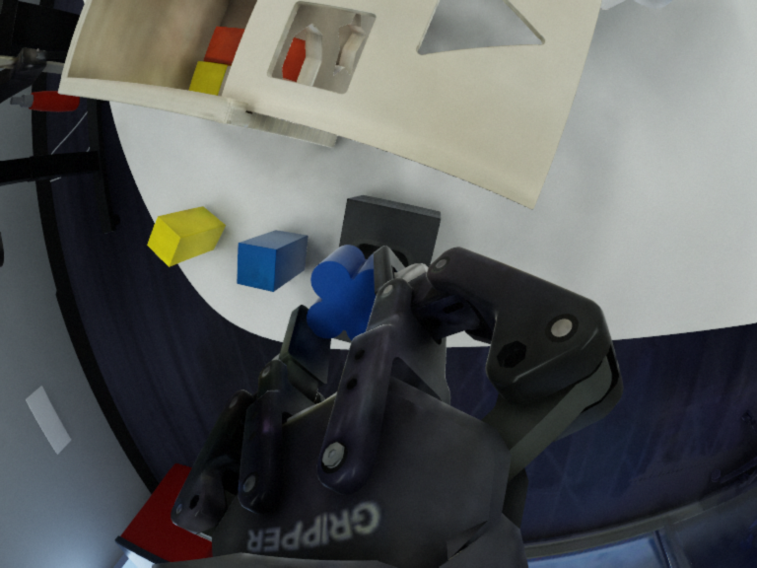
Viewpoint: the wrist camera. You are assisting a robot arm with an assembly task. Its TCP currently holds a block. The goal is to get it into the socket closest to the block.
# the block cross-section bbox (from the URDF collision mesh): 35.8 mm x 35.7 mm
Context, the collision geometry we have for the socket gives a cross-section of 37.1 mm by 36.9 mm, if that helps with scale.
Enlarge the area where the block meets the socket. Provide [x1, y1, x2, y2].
[280, 170, 450, 340]
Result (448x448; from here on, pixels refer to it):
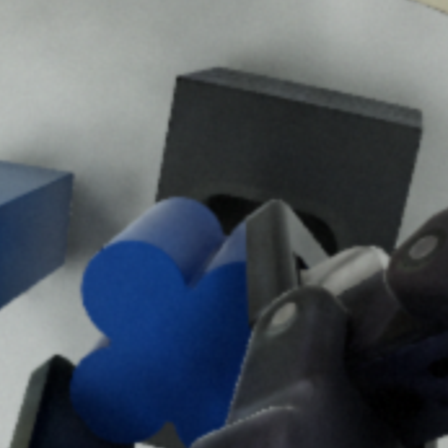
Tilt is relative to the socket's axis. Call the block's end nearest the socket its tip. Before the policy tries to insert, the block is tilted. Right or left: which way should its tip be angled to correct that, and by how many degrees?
Right, 3 degrees
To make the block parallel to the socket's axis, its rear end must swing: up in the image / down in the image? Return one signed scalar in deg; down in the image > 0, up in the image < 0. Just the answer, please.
+1
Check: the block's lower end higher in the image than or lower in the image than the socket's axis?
Higher
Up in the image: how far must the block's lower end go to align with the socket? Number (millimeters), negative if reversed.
-7.2
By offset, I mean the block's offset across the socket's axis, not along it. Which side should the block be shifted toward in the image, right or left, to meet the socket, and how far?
Right, 1.1 mm
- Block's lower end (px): (217, 292)
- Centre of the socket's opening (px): (253, 277)
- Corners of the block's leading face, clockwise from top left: (144, 189), (320, 223), (288, 390), (121, 356)
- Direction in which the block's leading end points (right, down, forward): [0.11, -0.28, 0.95]
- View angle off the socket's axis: 18 degrees
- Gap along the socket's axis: 36.7 mm
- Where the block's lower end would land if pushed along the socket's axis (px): (249, 248)
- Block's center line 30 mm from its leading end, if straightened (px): (181, 341)
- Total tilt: 3 degrees
